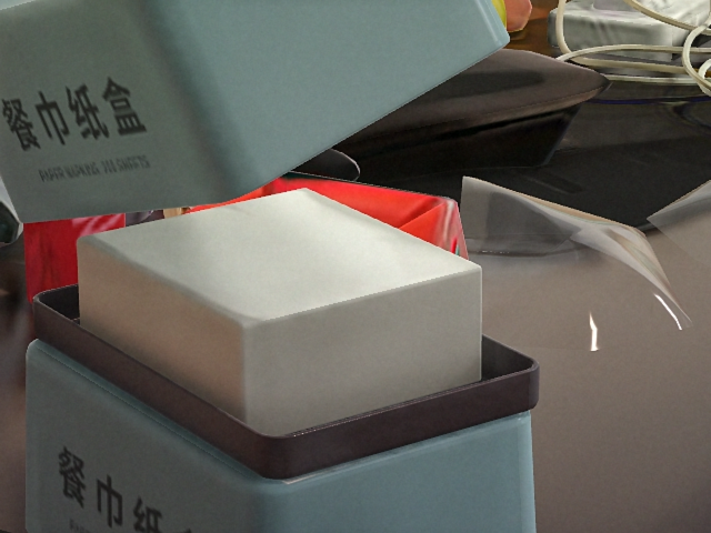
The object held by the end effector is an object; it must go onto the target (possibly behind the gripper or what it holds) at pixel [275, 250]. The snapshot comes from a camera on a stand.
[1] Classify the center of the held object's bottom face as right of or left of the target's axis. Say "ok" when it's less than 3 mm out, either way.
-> left
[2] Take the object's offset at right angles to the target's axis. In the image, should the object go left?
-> No
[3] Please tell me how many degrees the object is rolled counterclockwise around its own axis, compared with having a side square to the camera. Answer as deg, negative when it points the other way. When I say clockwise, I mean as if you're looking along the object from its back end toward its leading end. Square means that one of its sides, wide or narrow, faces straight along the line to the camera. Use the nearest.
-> 27
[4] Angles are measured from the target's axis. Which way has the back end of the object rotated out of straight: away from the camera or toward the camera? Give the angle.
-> Away from the camera, 7°
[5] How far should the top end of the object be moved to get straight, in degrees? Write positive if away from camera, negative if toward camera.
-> -7°
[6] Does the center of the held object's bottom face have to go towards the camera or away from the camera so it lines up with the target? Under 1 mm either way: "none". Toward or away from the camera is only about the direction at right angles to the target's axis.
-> away
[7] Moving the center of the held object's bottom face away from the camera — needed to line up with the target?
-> yes
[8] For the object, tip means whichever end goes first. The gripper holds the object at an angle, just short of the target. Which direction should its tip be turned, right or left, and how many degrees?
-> Left, 24 degrees
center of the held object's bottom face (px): (254, 135)
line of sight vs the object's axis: 81°
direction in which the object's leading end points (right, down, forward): [0.41, 0.89, 0.21]
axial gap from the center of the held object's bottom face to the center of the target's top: 40 mm
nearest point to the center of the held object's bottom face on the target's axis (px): (273, 131)
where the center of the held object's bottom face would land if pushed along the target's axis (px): (257, 254)
